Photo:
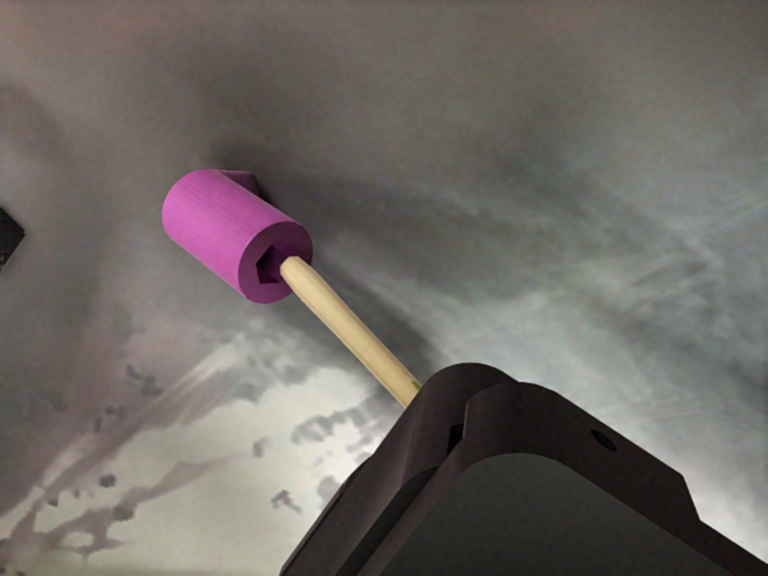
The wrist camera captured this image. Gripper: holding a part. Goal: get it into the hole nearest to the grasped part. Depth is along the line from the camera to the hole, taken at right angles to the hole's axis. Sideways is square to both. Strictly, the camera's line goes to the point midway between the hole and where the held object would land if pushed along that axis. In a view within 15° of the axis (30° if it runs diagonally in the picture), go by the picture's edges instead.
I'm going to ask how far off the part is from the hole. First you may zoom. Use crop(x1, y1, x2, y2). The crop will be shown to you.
crop(220, 180, 390, 350)
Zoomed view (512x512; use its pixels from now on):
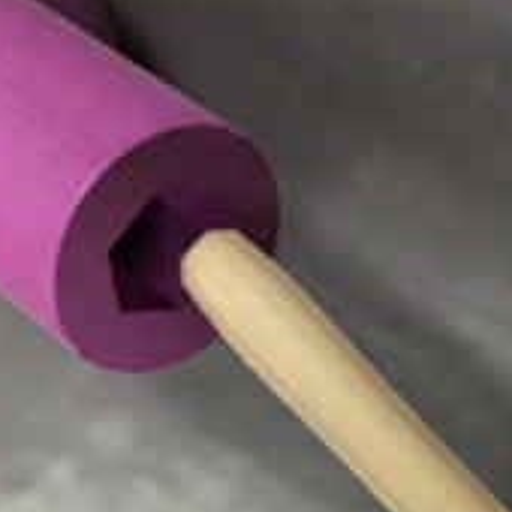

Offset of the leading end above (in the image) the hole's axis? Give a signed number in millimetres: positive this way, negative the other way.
1.6

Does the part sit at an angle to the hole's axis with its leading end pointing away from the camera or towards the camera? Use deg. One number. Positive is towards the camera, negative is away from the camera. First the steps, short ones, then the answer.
If it were straight, the part would be seen about 44° from end-on
It's seen about 55° from end-on
Its rear end leans 55 - 44 = 11° away from the camera, so its leading end points towards the camera
Answer: 11

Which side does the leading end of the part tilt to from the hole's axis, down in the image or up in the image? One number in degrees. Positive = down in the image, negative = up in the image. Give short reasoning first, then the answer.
Leading end at (200, 247)
20 mm back along its center line: (348, 404)
If it were straight, that would be at (353, 354)
The difference has a component of 43.4 px down in the image
At about 13.27 px/mm, that's 43.4 / 13.27 = 3.3 mm
Its rear end leans asin(3.3 / 20) = 9° that way, so its leading end points up in the image
Answer: -9

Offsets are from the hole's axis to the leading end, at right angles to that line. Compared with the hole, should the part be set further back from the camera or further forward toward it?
Further forward

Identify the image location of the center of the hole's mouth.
(170, 250)

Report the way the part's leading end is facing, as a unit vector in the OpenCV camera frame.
[-0.62, -0.61, 0.50]

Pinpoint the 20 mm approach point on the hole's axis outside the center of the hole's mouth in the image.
(321, 358)

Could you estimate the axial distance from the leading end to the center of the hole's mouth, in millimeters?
1.5

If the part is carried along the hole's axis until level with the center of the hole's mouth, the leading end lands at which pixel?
(189, 239)
